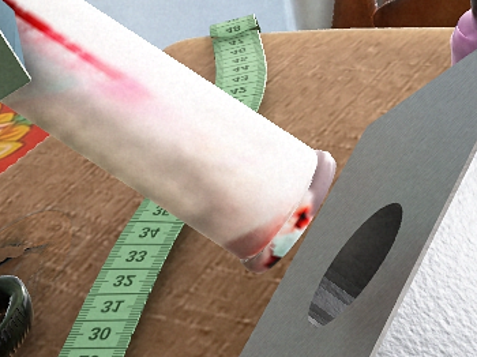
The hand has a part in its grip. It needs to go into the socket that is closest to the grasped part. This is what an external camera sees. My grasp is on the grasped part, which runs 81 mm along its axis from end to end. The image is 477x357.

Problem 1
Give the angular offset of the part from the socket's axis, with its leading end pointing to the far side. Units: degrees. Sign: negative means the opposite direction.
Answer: 1

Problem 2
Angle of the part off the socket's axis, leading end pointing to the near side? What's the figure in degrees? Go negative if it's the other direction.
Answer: -1

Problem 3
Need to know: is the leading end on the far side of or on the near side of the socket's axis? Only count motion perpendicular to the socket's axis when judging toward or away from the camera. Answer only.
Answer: Near side

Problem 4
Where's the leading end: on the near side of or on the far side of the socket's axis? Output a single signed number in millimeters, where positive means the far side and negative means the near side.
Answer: -2

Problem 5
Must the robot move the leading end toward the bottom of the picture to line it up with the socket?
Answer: Yes

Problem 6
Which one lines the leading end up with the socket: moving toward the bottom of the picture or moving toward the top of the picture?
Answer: Down
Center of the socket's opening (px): [354, 264]
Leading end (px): [294, 216]
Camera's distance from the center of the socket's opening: 18.5 cm
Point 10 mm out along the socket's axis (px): [307, 231]
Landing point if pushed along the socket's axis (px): [358, 262]
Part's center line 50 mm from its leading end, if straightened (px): [47, 38]
